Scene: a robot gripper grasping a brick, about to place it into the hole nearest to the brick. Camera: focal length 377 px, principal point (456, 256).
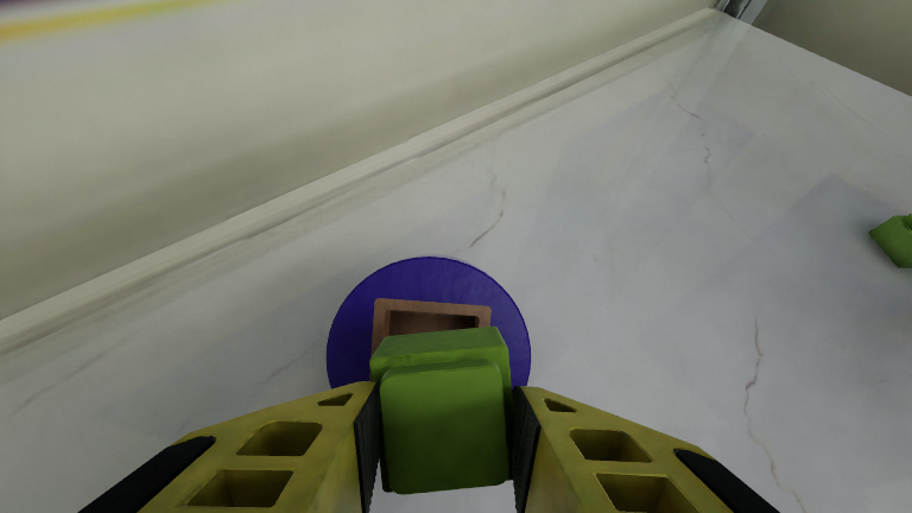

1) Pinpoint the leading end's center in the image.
(445, 386)
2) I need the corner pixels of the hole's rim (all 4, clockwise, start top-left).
(385, 309), (479, 316), (472, 408), (378, 402)
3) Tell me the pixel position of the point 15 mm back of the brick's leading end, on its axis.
(445, 411)
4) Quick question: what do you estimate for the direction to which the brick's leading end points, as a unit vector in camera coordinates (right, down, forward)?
[-0.02, -0.05, 1.00]
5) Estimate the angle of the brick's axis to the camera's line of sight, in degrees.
21.9 degrees
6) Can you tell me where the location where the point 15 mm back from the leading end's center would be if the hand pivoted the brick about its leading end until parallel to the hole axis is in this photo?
(445, 412)
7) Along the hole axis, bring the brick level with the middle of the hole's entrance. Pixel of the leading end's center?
(445, 354)
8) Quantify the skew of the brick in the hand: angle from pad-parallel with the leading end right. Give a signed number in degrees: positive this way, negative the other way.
0.2
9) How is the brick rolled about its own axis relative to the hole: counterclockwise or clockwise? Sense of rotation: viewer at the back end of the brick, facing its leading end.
counterclockwise
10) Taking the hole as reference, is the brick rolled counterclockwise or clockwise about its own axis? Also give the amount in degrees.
counterclockwise, 9.7 degrees
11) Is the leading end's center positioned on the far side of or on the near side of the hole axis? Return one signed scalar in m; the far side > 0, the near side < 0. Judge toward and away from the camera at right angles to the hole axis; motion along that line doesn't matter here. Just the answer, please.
-0.002
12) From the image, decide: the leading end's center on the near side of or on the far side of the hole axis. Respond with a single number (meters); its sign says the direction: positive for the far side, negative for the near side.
-0.002
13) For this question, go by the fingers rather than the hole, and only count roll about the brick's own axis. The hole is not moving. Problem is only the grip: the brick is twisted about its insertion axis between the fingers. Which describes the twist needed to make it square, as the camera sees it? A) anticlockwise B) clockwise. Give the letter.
B
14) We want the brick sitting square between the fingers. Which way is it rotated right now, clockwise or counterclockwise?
Right now it's rotated counterclockwise, by 8.2°.
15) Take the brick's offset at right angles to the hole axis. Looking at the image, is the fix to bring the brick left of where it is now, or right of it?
The fix is to bring it left.
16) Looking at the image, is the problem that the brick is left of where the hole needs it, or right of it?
It's right of it.
